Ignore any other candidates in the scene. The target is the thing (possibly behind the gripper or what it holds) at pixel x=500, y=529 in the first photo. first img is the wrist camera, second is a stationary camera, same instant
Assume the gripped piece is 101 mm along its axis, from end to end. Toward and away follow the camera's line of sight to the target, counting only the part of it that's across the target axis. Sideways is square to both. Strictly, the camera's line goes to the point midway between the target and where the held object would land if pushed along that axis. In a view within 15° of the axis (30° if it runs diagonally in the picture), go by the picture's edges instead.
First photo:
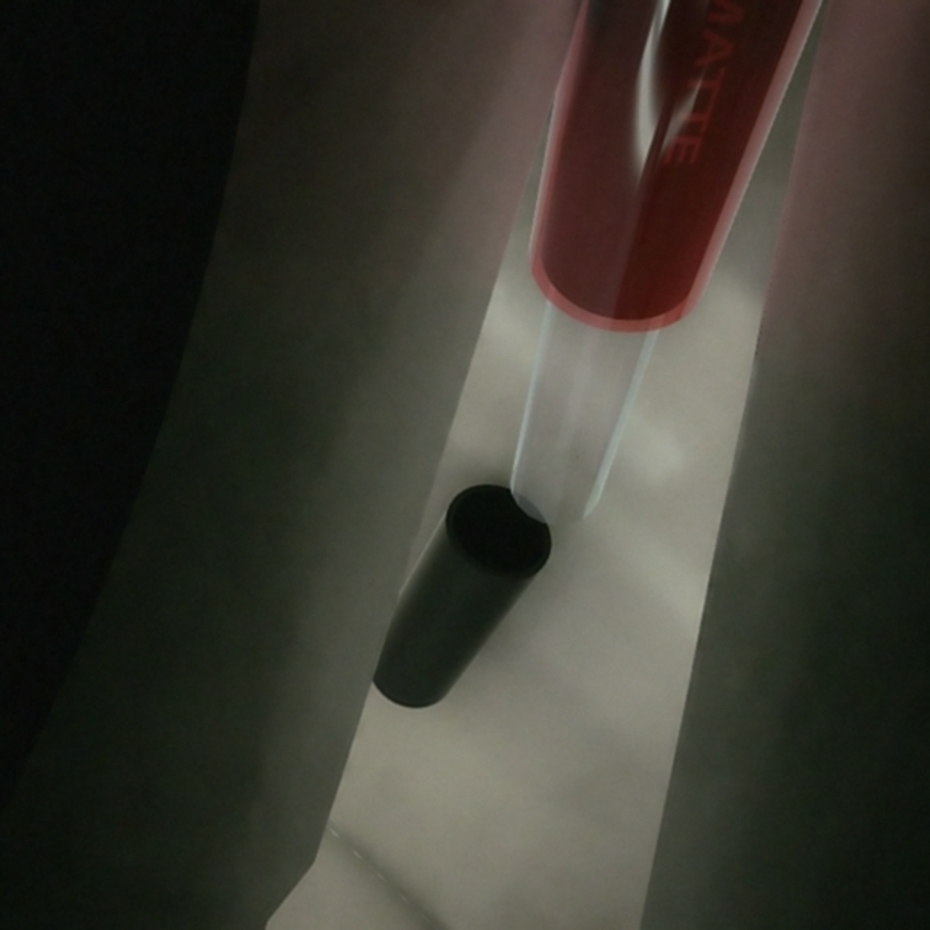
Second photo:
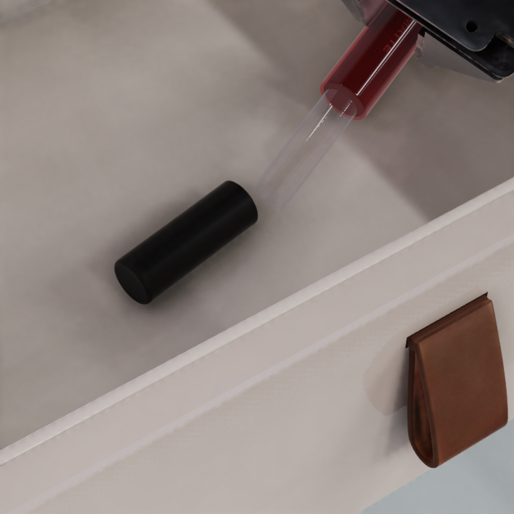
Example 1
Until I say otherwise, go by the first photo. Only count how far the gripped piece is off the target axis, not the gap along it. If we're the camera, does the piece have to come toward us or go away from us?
toward us

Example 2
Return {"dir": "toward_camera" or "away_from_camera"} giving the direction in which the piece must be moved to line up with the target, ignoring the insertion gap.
{"dir": "toward_camera"}

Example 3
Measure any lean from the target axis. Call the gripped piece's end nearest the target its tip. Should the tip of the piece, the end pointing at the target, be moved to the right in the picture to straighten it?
No

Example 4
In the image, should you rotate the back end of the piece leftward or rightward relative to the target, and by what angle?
Rightward, 10°

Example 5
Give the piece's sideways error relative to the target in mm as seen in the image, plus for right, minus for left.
+2 mm

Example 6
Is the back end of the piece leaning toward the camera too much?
Yes
